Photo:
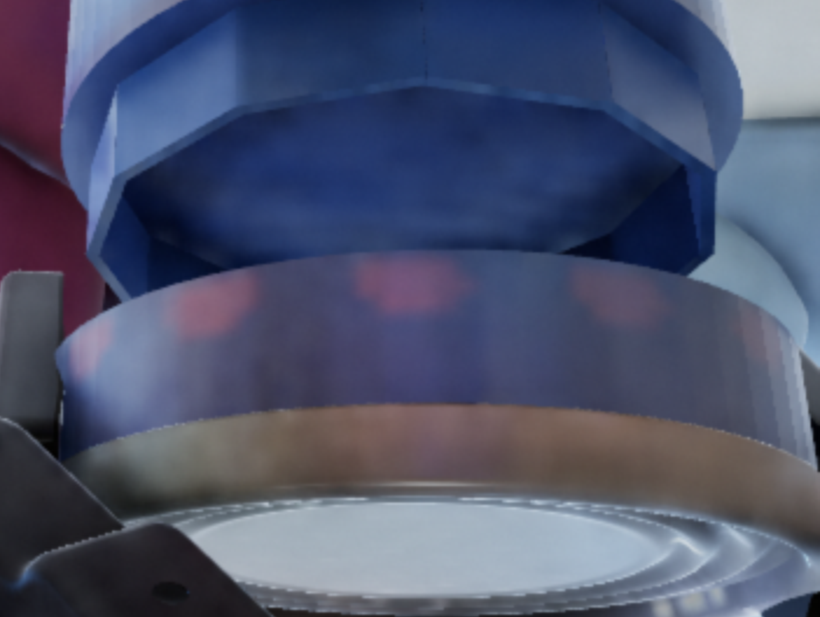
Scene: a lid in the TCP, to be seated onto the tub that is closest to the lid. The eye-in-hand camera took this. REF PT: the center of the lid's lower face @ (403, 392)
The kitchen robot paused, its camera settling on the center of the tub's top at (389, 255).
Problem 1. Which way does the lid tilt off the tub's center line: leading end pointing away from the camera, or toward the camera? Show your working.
Leading end at (403, 392)
10 mm back along its center line: (407, 487)
If it were straight, that would be at (408, 485)
The difference has a component of 2.2 px away from the camera
At about 3.18 px/mm, that's 2.2 / 3.18 = 0.7 mm
Its tail end leans asin(0.7 / 10) = 4° that way, so its leading end points toward the camera
Final answer: toward
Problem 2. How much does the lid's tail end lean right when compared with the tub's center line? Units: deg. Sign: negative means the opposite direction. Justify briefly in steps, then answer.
Leading end at (403, 392)
10 mm back along its center line: (407, 487)
If it were straight, that would be at (408, 485)
The difference has a component of 1.2 px left
At about 10.27 px/mm, that's 1.2 / 10.27 = 0.1 mm
Its tail end leans asin(0.1 / 10) = 1° that way, so its leading end points right
Final answer: -1
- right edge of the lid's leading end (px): (789, 383)
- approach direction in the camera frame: [0.05, -0.89, 0.46]
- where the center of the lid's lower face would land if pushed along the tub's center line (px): (395, 256)
